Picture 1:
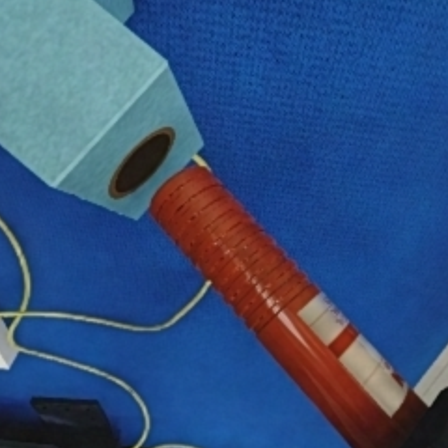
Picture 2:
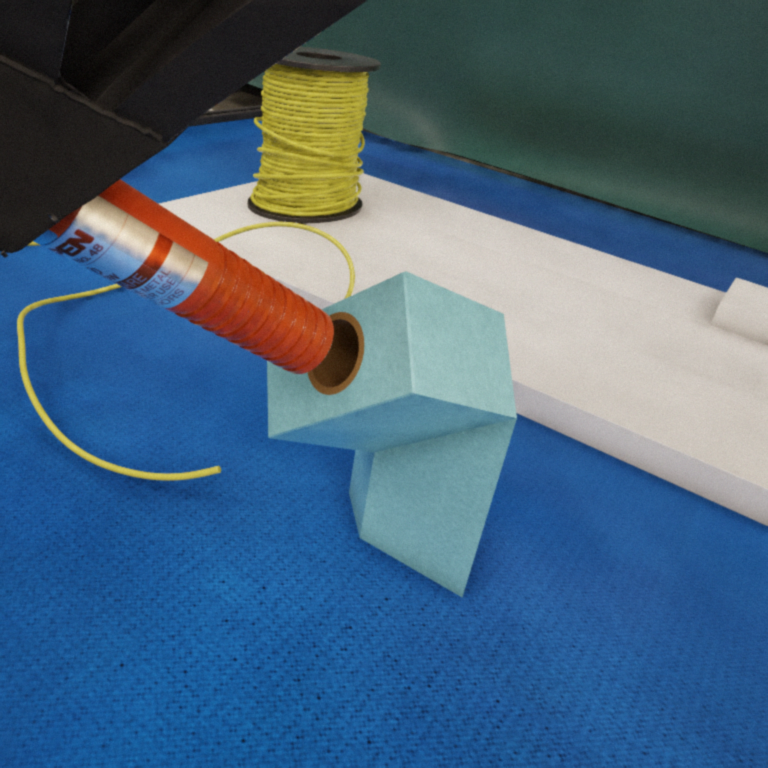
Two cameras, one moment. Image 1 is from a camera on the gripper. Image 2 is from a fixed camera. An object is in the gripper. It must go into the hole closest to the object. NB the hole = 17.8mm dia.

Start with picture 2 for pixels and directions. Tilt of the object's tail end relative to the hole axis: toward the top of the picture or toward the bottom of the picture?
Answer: up
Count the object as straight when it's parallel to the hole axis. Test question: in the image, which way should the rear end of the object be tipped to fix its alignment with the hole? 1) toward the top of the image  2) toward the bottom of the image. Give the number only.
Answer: 2
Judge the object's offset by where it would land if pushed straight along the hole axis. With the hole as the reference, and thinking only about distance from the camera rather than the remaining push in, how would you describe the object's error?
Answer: Closer to the camera than the target
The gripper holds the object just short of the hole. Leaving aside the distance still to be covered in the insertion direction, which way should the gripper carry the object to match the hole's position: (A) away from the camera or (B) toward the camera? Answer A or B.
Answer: A
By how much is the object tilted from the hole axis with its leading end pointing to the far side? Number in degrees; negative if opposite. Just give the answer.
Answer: +4
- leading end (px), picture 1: [177, 189]
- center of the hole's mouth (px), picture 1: [143, 163]
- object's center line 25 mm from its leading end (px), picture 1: [249, 269]
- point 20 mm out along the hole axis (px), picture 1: [208, 217]
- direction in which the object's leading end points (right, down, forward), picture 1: [-0.67, -0.72, 0.18]
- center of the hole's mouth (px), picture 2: [334, 353]
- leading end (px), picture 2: [308, 343]
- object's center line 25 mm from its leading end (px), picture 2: [232, 299]
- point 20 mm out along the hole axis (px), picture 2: [272, 336]
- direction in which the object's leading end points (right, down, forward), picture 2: [0.57, 0.33, 0.75]
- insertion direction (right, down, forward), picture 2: [0.68, 0.17, 0.72]
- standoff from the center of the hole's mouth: 10.8 mm
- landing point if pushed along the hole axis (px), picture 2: [340, 351]
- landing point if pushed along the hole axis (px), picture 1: [141, 159]
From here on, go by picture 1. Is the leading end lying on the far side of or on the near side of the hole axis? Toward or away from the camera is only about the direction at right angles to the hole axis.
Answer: near side
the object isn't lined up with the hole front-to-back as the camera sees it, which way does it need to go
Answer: back, away from the camera
